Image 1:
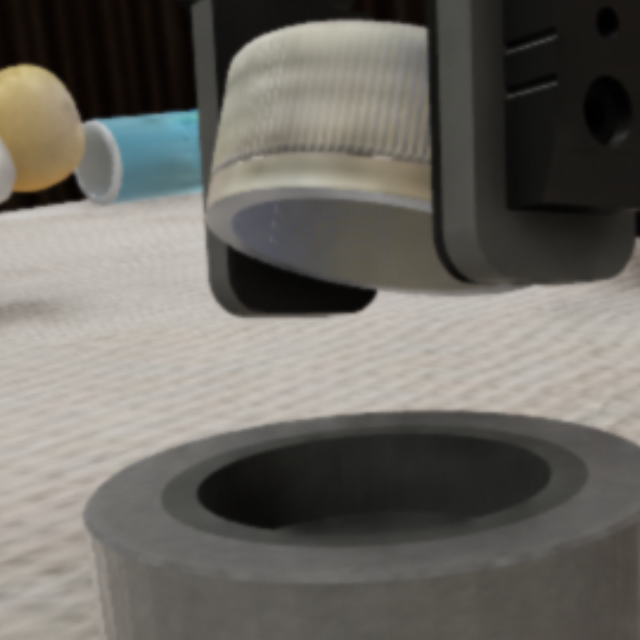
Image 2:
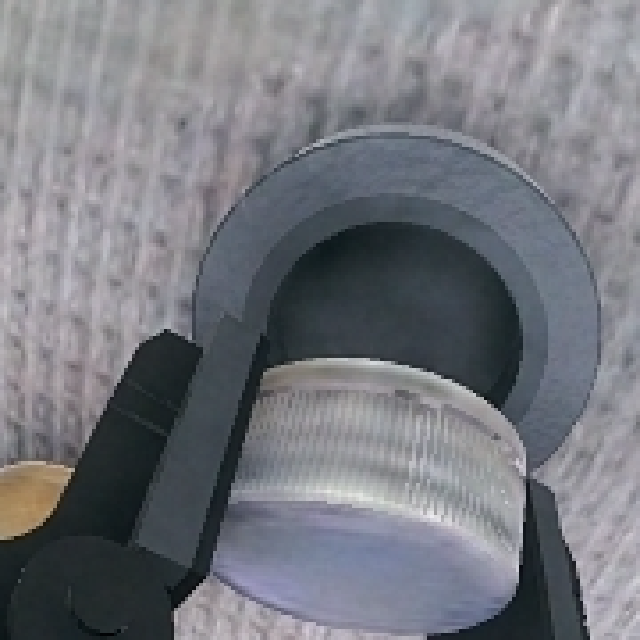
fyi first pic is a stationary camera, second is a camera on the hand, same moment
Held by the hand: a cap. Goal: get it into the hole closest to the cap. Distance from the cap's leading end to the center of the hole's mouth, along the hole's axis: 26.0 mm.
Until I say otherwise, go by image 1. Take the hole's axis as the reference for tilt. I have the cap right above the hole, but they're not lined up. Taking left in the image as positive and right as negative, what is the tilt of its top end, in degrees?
-11.5°
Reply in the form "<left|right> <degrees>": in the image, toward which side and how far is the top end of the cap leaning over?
right 11.5
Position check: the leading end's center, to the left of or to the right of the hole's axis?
right
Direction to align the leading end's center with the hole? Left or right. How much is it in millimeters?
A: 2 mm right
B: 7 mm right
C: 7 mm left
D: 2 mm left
D
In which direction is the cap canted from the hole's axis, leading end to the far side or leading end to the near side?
near side
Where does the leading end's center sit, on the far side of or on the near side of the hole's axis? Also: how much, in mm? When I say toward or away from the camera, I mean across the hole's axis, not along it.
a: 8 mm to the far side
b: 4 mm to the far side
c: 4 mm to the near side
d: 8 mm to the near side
b
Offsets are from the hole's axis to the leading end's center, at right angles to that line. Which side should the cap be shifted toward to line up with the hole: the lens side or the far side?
the lens side
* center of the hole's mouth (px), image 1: (373, 478)
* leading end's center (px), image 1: (378, 248)
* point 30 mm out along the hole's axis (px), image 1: (357, 216)
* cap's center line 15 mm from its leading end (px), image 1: (397, 118)
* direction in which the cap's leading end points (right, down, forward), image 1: [-0.14, 0.99, 0.00]
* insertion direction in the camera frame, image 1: [0.06, 0.92, 0.38]
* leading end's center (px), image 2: (371, 457)
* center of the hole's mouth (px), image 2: (392, 349)
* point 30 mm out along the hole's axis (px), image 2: (375, 447)
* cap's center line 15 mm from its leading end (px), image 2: (351, 562)
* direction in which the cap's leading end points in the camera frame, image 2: [0.19, -0.69, 0.69]
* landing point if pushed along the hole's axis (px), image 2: (387, 372)
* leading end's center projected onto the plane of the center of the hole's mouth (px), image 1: (391, 468)
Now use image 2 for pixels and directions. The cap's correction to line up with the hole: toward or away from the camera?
Toward
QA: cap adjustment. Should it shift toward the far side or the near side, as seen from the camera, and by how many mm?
Near side, 4 mm
